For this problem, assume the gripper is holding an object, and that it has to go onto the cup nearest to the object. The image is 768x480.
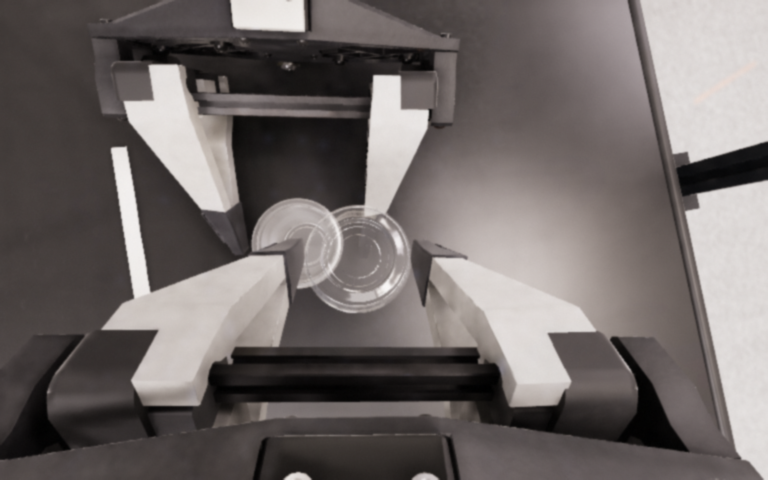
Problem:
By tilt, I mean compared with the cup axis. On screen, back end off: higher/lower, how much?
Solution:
Higher, 10°
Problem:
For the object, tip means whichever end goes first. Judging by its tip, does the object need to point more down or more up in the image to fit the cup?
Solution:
up
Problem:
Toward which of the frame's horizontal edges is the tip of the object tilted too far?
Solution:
Toward the bottom edge
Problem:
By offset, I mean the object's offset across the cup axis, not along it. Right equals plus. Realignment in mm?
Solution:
-29 mm
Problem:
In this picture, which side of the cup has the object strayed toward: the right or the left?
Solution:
It has strayed toward the right.
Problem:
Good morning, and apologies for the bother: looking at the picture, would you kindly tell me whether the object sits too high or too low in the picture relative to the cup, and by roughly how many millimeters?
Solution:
Too low, by 7 mm
